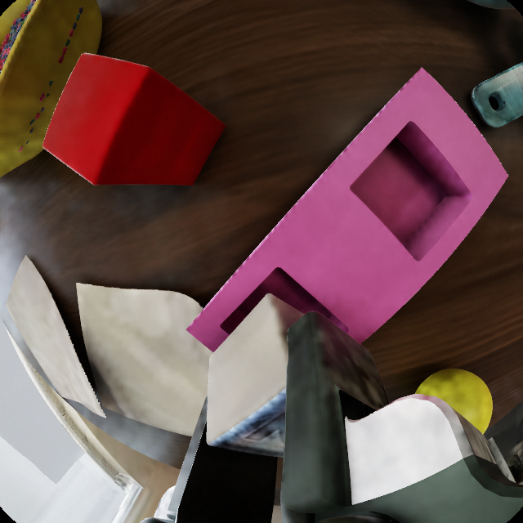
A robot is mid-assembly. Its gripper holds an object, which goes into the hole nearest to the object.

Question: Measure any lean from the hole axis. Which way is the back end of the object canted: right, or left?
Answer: It's canted right.
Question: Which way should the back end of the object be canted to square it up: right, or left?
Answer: It should be canted left.
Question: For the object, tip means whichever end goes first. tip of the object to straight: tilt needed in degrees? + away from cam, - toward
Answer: +6°
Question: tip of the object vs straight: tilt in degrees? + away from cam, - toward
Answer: -6°
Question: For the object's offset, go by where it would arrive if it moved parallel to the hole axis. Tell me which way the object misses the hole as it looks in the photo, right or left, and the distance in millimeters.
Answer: Left, 1.2 millimeters
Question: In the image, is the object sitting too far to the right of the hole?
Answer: No
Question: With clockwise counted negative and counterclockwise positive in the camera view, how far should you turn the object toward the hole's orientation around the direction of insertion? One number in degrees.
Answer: -2°
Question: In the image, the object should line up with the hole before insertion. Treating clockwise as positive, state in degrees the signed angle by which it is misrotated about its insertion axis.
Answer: -2°
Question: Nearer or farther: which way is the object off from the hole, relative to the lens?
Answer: Farther
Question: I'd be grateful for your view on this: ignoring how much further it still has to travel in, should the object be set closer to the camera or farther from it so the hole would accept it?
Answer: closer
